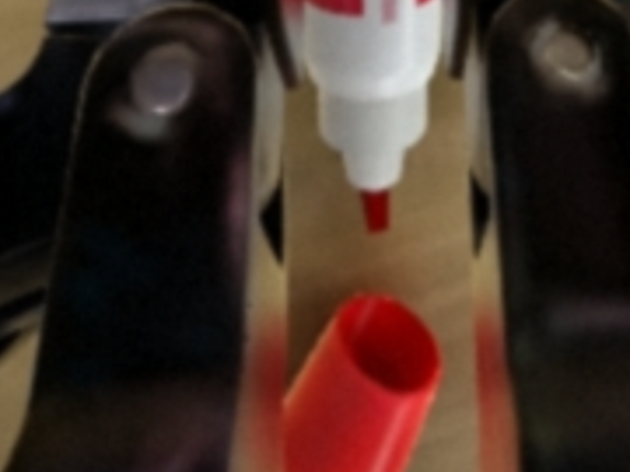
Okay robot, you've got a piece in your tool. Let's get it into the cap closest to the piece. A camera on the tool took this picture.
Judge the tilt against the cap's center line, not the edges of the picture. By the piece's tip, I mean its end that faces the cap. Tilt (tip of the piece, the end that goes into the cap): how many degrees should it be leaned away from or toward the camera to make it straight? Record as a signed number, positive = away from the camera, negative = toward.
-7°
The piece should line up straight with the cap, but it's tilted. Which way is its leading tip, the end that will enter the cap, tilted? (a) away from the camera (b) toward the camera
a
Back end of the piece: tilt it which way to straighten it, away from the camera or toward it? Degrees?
Away from the camera, 7°
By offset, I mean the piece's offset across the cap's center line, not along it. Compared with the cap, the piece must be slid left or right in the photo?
Right
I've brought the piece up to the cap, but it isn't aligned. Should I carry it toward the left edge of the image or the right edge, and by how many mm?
The right edge, 7.6 mm
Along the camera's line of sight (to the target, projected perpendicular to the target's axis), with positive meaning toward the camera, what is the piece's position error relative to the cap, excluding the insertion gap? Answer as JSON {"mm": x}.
{"mm": 7.8}
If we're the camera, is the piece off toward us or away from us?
toward us
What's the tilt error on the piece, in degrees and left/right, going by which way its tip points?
23° right
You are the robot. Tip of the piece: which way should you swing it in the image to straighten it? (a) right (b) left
b
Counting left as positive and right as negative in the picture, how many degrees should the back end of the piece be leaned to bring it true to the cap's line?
-23°
